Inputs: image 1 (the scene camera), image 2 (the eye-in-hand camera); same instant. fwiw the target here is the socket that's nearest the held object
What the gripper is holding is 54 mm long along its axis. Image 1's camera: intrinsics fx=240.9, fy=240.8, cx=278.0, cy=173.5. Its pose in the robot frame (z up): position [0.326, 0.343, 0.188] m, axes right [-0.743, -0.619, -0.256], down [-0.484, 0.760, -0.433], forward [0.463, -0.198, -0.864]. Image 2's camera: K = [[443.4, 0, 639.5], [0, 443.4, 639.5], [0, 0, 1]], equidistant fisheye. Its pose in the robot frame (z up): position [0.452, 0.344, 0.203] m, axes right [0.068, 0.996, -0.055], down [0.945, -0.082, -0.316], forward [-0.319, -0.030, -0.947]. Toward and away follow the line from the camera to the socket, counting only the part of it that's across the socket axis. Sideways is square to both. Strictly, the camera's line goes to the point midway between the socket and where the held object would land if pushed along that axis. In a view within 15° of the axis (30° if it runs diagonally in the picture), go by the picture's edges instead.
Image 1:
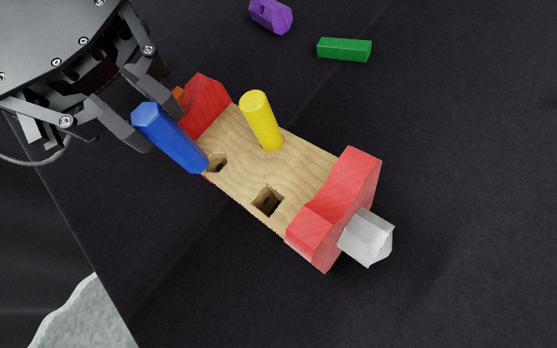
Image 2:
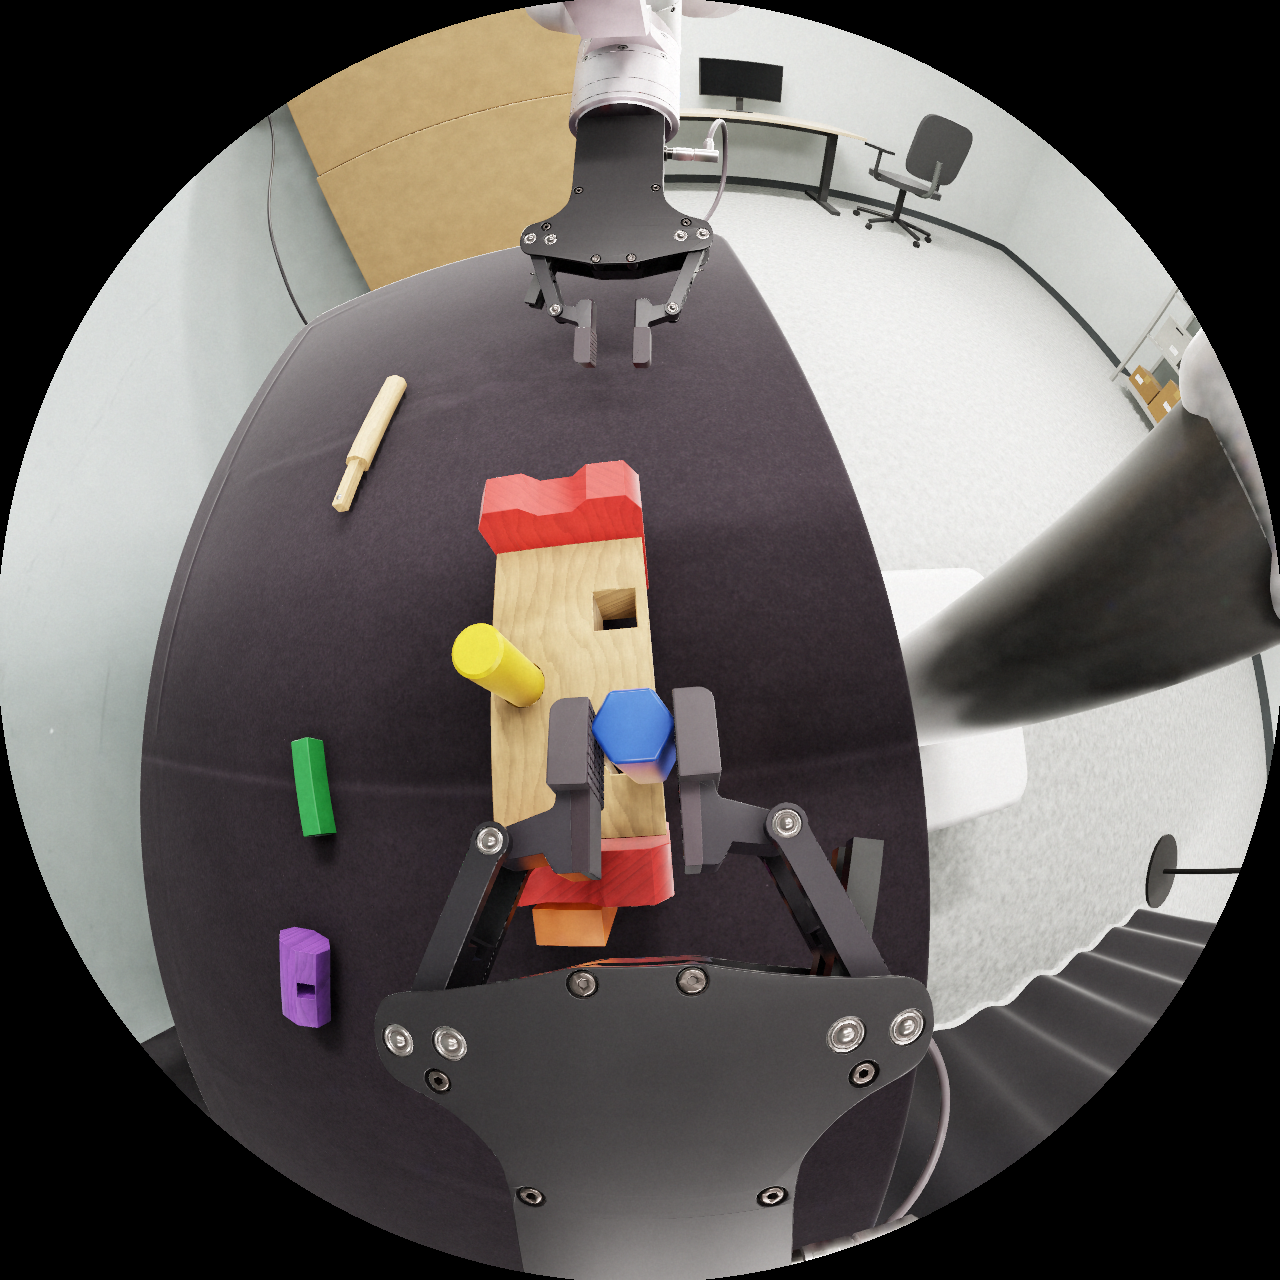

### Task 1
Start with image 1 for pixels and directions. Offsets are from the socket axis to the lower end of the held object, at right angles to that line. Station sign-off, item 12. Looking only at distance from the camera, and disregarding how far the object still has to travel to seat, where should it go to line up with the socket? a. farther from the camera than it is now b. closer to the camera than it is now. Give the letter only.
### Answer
b
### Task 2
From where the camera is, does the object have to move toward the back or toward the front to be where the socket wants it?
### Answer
front
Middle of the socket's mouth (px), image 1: (215, 162)
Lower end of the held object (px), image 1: (198, 164)
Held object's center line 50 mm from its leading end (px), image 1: (149, 118)
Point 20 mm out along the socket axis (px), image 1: (200, 147)
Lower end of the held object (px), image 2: (649, 759)
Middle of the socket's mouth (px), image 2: (623, 750)
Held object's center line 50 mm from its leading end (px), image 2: (633, 728)
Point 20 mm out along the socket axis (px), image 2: (617, 745)
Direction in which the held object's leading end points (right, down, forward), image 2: [0.08, 0.39, 0.92]
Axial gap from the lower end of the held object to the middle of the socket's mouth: 7.0 mm
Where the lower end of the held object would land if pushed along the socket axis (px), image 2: (650, 760)
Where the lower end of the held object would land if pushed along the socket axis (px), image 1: (204, 168)
